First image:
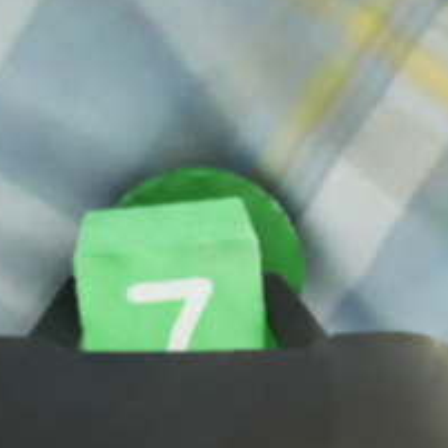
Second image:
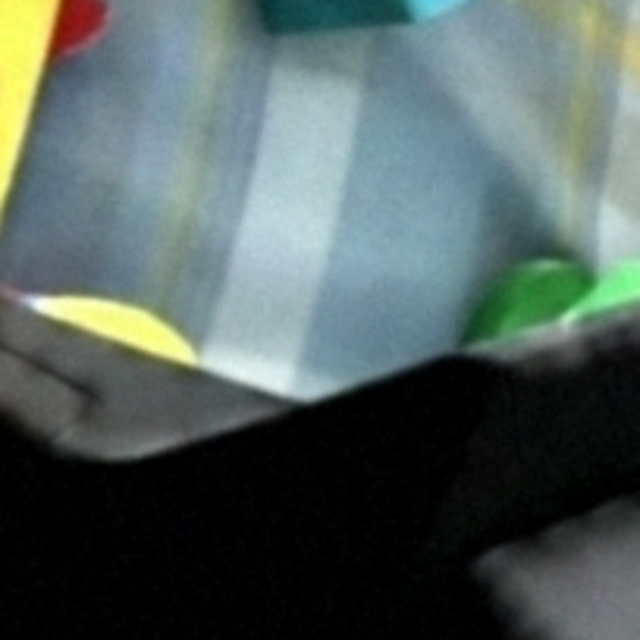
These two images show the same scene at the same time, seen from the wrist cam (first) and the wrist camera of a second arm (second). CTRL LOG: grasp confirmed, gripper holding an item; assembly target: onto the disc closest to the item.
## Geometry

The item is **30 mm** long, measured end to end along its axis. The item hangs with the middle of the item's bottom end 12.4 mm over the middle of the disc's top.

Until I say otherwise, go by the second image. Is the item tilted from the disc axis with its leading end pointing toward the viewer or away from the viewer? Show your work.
If it were straight, the item would be seen about 56° from end-on
It's seen about 54° from end-on
Its tail end leans 56 - 54 = 2° toward the viewer, so its leading end points away from the viewer
Final answer: Away
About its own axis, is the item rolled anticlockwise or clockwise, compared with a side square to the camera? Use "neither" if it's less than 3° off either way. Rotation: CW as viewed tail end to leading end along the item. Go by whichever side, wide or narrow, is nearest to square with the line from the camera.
Anticlockwise
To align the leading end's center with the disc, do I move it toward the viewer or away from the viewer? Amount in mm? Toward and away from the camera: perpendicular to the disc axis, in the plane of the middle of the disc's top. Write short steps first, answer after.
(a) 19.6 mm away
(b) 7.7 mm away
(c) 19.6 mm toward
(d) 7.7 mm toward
The second image: leading end at (587, 398), disc at (551, 406)
The first image: leading end at (170, 278), disc at (198, 279)
Let g be the gap along the axis, d the offset away from the second image's camera, and s the offset downward in the second image
s ≈ -2.0 mm
In the second image it looks 5.7 mm out along the axis: 0.82 g + 0.57 d = 5.7
In the first image it looks -5.2 mm across the axis (right is positive): 0.82 d - 0.57 s = -5.2
Solving: g = 12.3 mm, d = -7.7 mm
Final answer: b
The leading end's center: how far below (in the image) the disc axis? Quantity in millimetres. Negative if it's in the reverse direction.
-2.0
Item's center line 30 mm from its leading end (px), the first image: (174, 335)
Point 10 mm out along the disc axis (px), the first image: (200, 298)
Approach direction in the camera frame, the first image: [-0.07, -0.12, 0.99]
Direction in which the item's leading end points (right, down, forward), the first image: [-0.06, -0.04, 1.00]
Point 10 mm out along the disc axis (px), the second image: (597, 414)
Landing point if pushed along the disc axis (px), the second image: (529, 389)
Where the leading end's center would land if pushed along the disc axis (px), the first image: (169, 255)
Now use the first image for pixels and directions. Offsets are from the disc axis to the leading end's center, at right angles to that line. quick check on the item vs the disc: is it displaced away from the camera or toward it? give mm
toward the camera, 5.9 mm
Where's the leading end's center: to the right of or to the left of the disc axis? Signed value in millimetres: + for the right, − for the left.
-5.4
